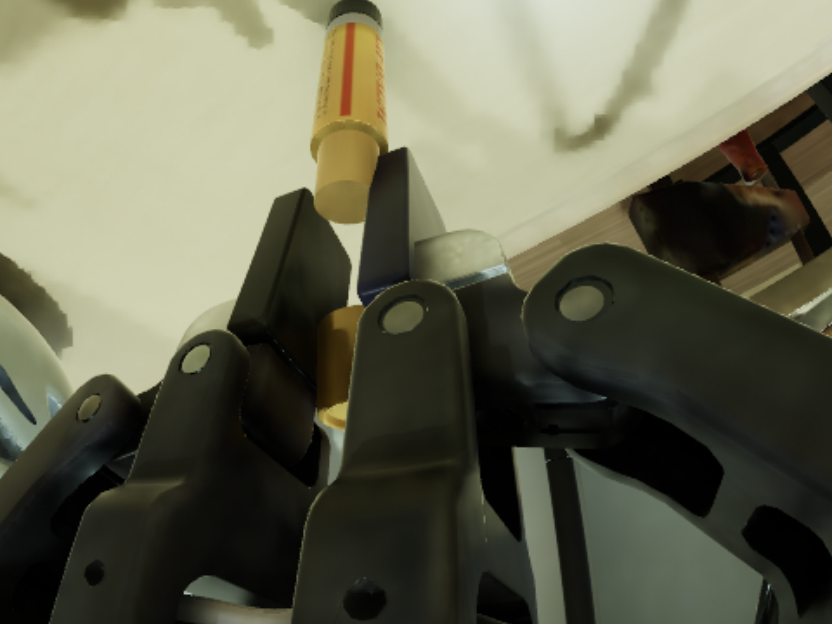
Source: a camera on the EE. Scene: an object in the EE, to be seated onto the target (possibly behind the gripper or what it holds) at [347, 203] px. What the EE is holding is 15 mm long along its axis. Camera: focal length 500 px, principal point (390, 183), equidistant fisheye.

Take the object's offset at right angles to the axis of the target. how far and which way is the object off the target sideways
3.1 mm right
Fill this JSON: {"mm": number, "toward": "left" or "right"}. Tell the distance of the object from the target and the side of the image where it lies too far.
{"mm": 3.1, "toward": "right"}
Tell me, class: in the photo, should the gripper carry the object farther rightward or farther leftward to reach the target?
It should carry it farther leftward.
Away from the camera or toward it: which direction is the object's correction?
Toward the camera.
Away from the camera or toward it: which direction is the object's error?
Away from the camera.
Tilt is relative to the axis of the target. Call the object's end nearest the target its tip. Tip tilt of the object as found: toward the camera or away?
As found, the tip is tilted 4° away from the camera.
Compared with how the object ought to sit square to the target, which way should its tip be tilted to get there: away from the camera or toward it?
Toward it
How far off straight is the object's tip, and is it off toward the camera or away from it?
4°, away from the camera
